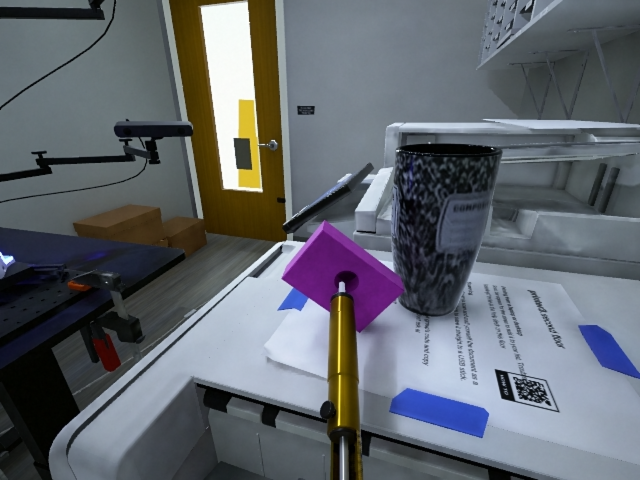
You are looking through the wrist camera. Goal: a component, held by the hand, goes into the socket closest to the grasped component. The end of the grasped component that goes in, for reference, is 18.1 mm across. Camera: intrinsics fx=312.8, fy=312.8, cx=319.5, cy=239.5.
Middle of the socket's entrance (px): (346, 281)
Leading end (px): (341, 283)
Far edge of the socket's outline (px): (346, 292)
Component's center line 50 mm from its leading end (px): (342, 329)
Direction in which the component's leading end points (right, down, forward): [0.05, -0.54, 0.84]
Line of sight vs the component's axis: 40.9°
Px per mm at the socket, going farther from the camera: 1.0
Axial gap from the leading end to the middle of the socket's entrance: 3.1 mm
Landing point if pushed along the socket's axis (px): (341, 281)

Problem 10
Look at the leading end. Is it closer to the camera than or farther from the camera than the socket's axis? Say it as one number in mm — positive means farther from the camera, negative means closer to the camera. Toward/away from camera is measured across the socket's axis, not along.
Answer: +0.6

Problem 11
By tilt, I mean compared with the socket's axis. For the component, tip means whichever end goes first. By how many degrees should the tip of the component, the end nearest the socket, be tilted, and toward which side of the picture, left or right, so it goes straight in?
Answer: 1.8° to the right

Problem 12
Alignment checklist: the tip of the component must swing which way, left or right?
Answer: right

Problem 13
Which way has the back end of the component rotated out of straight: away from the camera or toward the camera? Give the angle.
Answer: Away from the camera, 9.9°
